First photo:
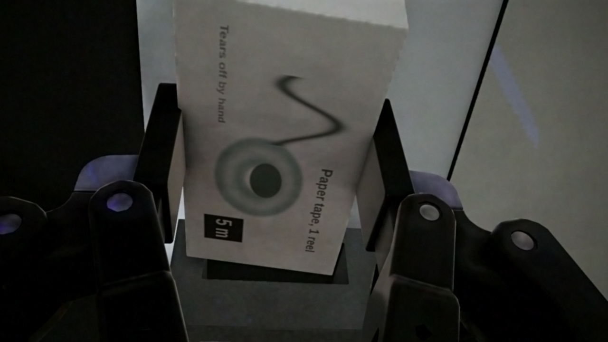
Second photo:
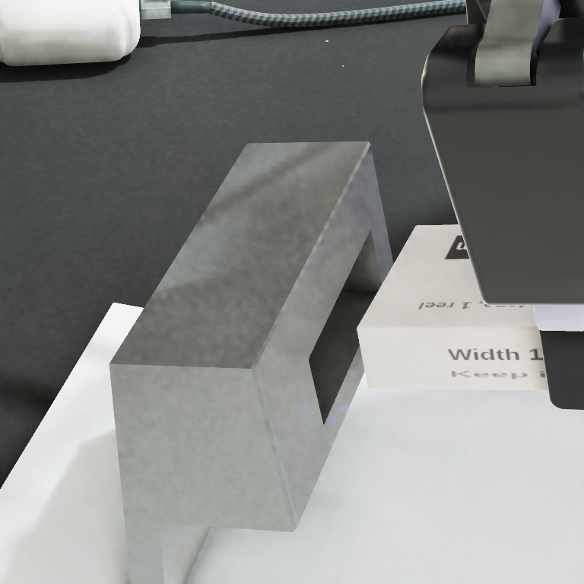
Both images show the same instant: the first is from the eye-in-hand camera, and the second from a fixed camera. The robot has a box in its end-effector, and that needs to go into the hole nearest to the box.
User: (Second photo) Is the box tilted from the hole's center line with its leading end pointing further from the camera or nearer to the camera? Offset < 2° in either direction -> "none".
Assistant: none
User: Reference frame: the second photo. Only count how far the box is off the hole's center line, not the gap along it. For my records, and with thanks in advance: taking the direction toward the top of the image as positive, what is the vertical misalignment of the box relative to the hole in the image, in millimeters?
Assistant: +4.8 mm
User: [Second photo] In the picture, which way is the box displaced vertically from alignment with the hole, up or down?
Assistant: Up
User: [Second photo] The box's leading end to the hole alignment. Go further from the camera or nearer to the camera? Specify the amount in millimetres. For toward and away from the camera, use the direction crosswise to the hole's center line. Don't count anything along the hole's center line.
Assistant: 3.6 mm nearer
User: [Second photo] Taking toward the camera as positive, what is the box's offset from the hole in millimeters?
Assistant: -3.6 mm
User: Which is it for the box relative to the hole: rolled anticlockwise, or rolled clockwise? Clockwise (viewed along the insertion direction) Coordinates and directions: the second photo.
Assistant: Clockwise
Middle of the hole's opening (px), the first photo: (276,260)
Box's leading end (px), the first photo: (262,247)
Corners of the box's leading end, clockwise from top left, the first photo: (196,220), (333,238), (332,276), (186,257)
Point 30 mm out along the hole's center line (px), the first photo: (285,204)
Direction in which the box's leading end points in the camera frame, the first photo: [-0.14, 0.70, 0.70]
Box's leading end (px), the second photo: (392,303)
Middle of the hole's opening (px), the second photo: (348,323)
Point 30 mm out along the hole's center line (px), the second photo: (474,326)
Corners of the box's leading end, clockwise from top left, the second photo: (414,224), (424,281), (367,389), (355,327)
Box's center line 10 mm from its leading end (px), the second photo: (433,303)
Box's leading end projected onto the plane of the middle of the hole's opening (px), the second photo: (353,302)
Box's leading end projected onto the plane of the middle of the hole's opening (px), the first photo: (260,263)
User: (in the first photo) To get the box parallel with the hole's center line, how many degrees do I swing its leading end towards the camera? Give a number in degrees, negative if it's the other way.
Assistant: 1
